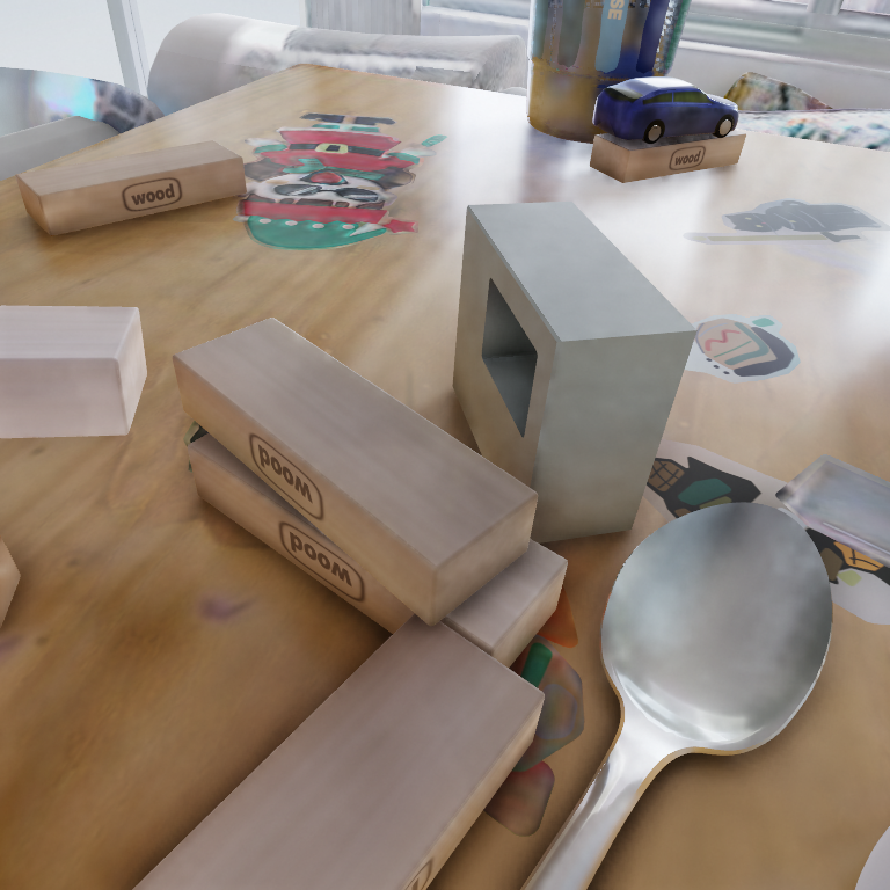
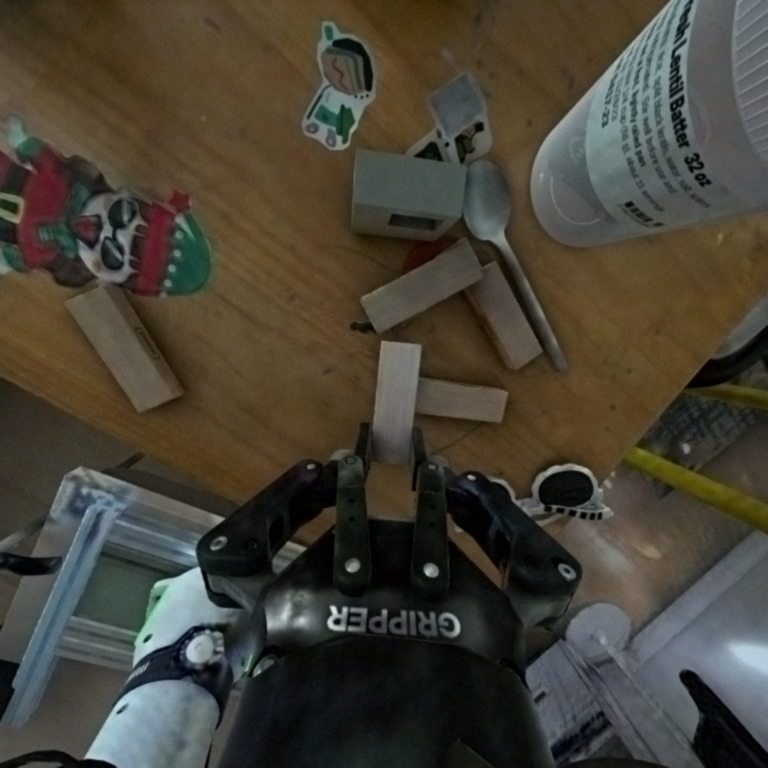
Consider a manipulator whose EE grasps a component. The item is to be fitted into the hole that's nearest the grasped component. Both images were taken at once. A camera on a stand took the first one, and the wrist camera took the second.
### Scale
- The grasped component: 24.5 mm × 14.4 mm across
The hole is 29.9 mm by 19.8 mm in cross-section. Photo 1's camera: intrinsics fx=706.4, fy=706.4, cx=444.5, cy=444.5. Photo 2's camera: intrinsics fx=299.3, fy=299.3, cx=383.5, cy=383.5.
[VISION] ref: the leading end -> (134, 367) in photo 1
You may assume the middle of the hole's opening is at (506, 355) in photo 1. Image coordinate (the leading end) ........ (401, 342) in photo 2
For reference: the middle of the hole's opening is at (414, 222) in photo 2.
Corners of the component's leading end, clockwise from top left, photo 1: (139, 305), (148, 375), (129, 436), (117, 358)
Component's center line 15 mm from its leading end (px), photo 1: (42, 368)
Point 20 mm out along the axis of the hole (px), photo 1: (408, 363)
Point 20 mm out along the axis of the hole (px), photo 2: (411, 259)
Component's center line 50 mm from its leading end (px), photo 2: (392, 421)
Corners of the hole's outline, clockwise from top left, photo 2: (392, 213), (444, 220), (434, 231), (387, 225)
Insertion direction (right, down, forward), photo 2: [0.07, -0.98, -0.19]
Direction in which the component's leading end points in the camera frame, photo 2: [0.10, -0.99, -0.12]
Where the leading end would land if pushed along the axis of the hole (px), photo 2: (411, 221)
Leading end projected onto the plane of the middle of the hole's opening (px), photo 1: (503, 338)
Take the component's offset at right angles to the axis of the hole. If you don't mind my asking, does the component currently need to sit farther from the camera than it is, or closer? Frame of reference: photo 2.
farther
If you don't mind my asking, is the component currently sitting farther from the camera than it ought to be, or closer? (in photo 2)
closer
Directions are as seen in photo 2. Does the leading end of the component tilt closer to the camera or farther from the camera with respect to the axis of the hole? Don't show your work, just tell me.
Farther
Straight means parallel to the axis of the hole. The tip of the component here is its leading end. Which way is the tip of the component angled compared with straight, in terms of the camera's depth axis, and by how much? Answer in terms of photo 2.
Away from the camera, 4°
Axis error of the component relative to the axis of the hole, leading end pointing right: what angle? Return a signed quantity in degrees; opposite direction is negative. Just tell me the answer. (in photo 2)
1
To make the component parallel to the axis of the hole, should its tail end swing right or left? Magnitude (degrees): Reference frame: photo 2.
Right, 1 degree
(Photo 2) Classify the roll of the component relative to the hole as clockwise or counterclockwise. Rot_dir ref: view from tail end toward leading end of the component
Counterclockwise
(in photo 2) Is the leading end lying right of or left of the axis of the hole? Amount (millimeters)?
Left, 2.0 mm
